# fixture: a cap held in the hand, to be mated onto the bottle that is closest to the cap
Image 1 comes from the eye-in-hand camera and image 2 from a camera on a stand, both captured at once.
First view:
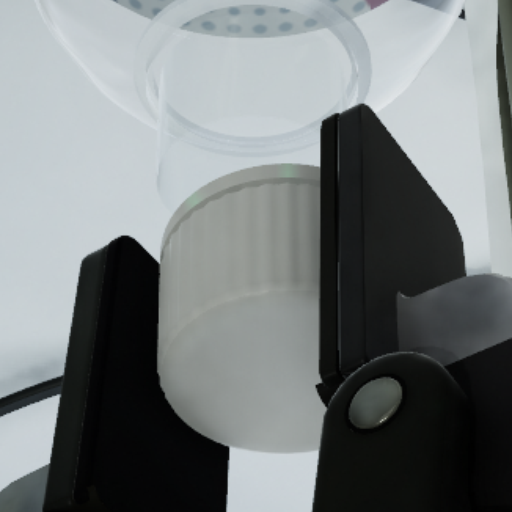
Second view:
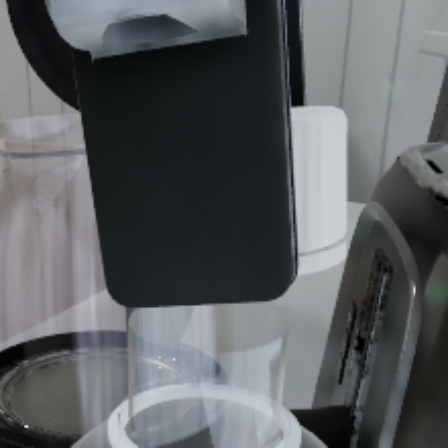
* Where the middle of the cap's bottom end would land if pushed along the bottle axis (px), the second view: (237, 319)
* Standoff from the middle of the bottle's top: 9 mm
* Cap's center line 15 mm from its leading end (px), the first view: (287, 357)
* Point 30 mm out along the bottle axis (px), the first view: (254, 407)
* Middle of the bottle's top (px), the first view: (252, 183)
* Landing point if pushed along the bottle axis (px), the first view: (282, 196)
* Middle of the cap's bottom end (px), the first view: (283, 256)
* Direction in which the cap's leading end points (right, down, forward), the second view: [0.08, 0.92, 0.37]
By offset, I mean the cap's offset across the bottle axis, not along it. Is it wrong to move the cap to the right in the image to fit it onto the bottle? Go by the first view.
Yes
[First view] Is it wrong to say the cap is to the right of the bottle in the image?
No
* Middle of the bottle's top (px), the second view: (207, 320)
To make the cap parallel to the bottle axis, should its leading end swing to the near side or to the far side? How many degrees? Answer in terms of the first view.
Near side, 7°
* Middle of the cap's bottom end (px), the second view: (240, 258)
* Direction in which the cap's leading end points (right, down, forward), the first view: [-0.03, -0.73, 0.69]
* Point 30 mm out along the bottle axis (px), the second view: (216, 88)
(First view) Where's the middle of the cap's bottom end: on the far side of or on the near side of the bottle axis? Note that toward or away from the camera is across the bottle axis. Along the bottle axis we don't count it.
Far side
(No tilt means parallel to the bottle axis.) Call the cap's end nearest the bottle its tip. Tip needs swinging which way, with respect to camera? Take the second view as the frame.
Away from the camera.
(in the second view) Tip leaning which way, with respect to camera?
Toward the camera.
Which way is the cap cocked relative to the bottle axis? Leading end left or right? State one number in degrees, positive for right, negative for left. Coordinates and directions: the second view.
+5
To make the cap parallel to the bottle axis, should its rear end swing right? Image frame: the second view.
Yes
